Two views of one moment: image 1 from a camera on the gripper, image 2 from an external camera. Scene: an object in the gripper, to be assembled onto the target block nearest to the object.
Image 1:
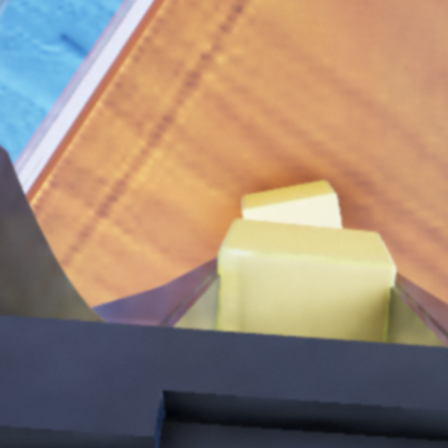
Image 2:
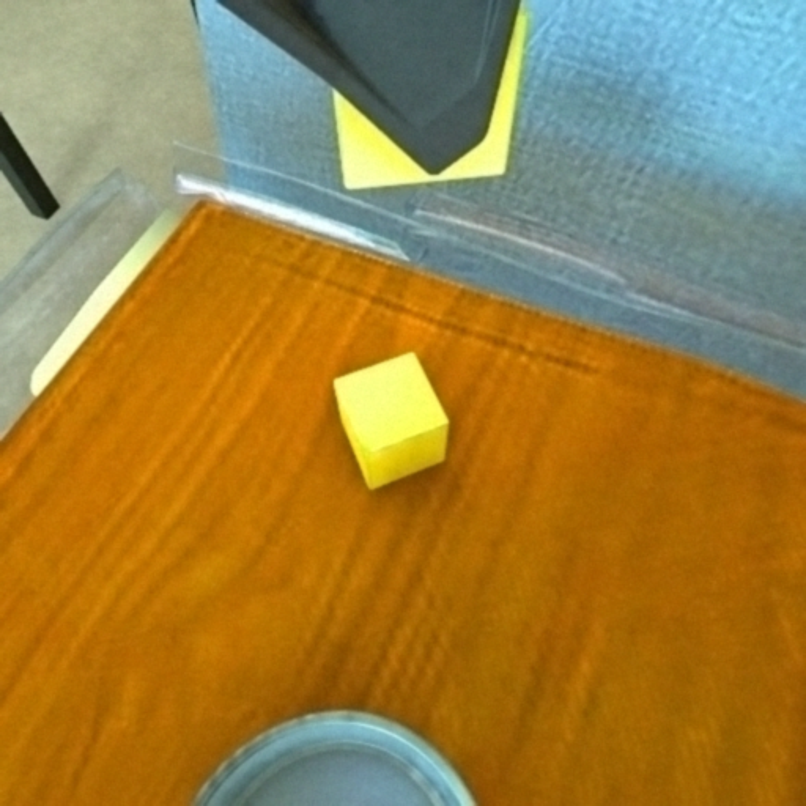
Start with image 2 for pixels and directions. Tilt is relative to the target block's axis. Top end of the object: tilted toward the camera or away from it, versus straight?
Away

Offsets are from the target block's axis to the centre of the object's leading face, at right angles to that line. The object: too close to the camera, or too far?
Too far

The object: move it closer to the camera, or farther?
Closer

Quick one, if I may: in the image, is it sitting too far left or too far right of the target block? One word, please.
right

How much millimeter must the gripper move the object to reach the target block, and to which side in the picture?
8 mm to the left

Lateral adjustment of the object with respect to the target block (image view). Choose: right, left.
Left

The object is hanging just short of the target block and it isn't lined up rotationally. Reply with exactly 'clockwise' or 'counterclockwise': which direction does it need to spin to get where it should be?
counterclockwise

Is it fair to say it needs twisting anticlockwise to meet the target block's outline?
Yes

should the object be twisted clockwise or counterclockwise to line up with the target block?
counterclockwise
